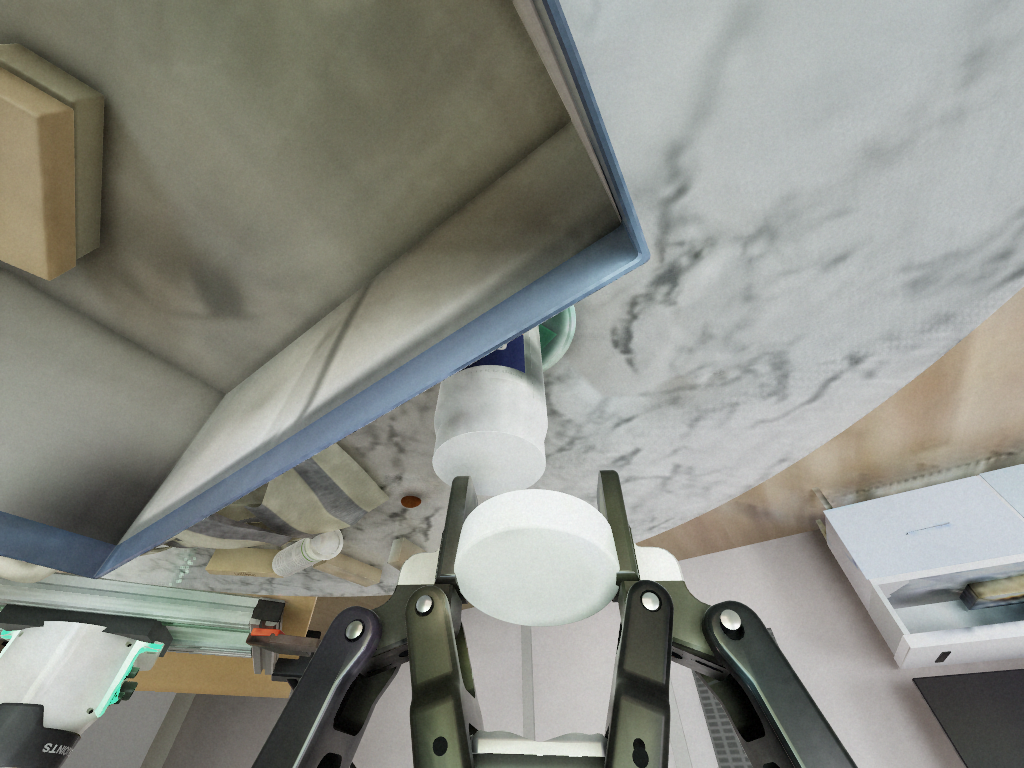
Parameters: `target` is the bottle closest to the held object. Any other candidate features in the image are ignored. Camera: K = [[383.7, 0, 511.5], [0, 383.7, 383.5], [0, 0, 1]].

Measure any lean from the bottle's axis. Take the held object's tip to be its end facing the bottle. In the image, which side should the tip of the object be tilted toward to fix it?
Left
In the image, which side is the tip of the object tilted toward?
Right
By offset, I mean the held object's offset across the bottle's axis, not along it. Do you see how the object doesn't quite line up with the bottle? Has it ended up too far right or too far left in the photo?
It's ended up too far right.
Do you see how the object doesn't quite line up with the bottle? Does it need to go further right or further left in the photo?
It needs to go further left.
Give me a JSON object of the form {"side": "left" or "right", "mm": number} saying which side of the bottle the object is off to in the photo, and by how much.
{"side": "right", "mm": 16}
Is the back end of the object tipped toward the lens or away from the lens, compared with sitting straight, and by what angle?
Toward the lens, 14°
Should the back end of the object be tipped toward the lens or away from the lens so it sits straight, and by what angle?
Away from the lens, 14°
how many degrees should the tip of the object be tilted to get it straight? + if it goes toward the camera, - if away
+14°
